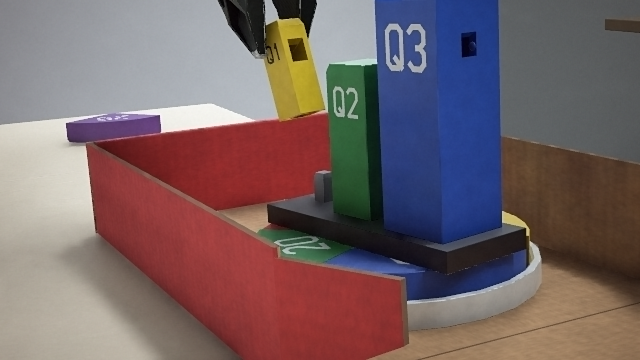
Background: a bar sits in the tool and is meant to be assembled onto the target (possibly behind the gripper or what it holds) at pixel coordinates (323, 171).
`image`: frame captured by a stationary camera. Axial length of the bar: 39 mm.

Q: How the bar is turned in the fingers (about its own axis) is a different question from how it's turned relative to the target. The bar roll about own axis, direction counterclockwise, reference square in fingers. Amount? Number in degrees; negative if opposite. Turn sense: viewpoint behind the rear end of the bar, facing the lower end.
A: 14
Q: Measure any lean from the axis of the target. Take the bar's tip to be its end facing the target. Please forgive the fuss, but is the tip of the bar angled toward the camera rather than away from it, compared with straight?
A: Yes
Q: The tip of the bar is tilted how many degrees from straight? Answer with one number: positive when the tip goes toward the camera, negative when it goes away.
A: +13°
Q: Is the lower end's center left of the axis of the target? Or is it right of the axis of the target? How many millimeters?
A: 7.3 mm left
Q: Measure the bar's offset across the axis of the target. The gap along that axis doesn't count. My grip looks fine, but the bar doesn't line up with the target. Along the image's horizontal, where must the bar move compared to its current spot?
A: To the right of it.
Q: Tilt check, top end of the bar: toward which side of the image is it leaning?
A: Left
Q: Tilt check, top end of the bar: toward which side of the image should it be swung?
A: Right
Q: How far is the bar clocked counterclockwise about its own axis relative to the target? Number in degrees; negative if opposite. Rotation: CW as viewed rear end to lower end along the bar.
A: 5
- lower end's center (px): (302, 115)
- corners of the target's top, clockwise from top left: (314, 172), (325, 169), (333, 171), (322, 173)
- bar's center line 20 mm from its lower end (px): (290, 67)
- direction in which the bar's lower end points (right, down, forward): [0.25, 0.97, -0.01]
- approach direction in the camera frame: [0.06, 0.98, 0.21]
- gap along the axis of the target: 23.8 mm
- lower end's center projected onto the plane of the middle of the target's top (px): (306, 173)
